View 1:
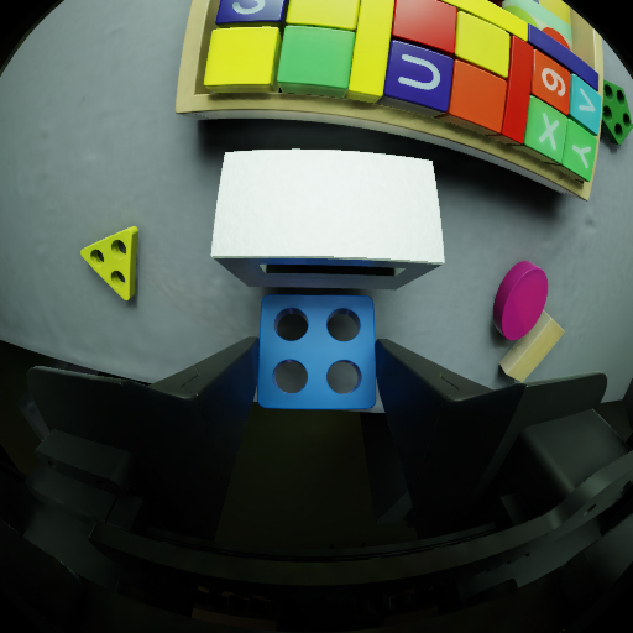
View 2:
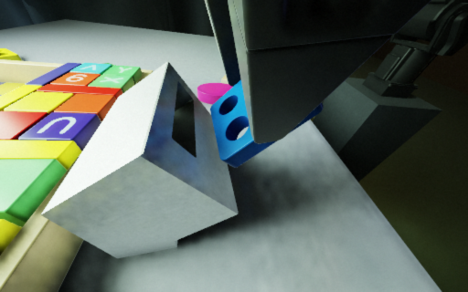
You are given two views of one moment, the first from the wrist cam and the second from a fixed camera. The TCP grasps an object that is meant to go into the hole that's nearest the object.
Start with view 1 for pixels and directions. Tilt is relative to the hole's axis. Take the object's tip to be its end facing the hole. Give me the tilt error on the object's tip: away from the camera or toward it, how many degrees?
Away from the camera, 10°
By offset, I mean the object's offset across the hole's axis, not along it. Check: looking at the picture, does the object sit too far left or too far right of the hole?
Too far left
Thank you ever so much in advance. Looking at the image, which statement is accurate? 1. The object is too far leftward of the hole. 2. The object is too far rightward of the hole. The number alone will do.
1
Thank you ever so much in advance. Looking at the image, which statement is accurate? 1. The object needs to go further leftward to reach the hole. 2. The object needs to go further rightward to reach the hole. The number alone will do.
2
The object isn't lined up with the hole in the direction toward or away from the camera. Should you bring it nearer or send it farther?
Nearer
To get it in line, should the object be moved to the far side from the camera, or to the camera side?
To the camera side, 17.3 mm.
